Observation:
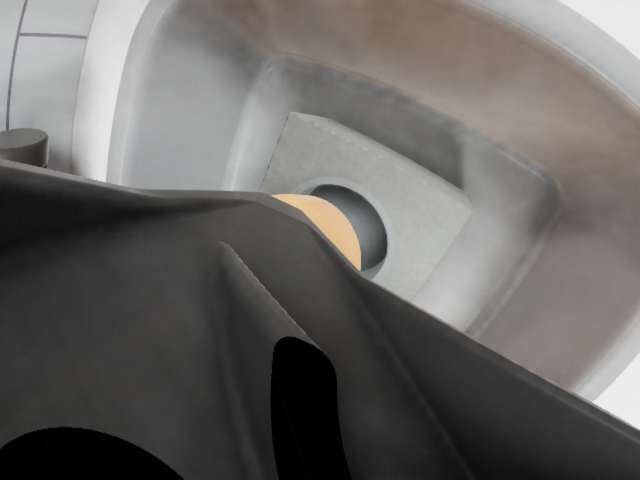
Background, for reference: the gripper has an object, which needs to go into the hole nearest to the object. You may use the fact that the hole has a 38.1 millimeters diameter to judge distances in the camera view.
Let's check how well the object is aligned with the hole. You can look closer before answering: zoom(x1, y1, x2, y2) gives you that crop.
zoom(180, 130, 420, 370)
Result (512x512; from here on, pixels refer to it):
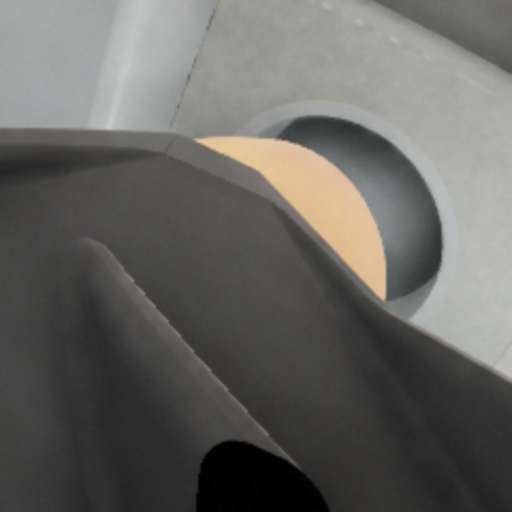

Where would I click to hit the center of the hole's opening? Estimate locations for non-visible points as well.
(322, 236)

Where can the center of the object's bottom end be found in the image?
(265, 269)

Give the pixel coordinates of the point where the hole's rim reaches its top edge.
(323, 115)

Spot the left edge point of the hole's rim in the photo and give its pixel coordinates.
(215, 222)

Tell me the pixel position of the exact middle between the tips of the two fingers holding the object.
(133, 272)

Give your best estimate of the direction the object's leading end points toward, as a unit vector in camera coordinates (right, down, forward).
[0.43, -0.11, 0.89]

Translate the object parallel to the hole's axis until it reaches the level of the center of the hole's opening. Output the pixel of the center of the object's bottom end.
(297, 241)

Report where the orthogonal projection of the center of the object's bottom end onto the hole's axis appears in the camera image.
(292, 264)

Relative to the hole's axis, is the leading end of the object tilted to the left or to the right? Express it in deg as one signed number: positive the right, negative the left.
4

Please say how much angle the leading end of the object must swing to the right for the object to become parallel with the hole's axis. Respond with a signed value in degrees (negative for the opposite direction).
-4

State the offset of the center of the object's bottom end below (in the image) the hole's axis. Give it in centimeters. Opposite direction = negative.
0.1

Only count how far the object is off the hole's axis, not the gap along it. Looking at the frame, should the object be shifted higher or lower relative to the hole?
Higher

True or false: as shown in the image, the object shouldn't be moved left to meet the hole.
True

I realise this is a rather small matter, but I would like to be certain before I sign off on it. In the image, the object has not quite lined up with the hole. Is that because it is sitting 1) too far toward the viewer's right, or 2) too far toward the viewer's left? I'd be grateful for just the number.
2

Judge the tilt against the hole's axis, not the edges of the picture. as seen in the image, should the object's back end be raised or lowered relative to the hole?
it should be lowered.

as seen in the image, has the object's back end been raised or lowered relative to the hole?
it's been raised.
